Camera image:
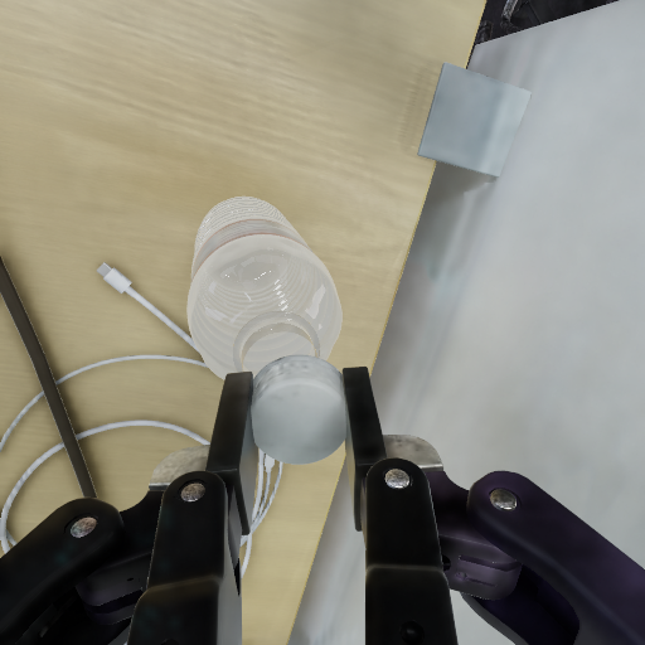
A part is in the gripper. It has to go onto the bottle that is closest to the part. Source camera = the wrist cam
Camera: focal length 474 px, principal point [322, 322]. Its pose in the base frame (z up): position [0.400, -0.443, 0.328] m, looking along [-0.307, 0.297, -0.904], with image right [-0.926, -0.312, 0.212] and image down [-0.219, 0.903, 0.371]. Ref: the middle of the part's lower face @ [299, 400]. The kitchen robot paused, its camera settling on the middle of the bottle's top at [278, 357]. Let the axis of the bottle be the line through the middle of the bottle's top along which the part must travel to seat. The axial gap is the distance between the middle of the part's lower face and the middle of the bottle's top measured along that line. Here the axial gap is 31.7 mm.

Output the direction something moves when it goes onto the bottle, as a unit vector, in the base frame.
[0.00, 0.00, -1.00]
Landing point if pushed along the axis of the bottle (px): [283, 352]

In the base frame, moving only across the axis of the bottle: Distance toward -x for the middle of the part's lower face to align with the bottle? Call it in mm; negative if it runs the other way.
-1

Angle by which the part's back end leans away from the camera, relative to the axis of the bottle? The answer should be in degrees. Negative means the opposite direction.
-2.3

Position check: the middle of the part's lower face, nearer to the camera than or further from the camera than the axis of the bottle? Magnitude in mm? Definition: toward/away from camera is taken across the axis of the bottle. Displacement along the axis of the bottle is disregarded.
Nearer, 1 mm

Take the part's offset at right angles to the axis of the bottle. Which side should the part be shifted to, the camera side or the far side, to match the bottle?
The far side, 1 mm.

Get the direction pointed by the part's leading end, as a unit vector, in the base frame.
[-0.15, -0.05, -0.99]

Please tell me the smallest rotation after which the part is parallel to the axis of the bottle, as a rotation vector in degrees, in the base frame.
[3, -9, 0]

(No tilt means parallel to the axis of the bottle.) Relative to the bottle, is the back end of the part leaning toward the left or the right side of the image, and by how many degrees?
Toward the left side, 9.1 degrees
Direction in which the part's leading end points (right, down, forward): [-0.05, -0.38, 0.92]

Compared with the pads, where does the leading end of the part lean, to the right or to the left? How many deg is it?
Left, 0.7°
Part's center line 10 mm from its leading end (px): [299, 420]
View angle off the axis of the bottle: 27.0°
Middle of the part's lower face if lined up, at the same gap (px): [292, 406]
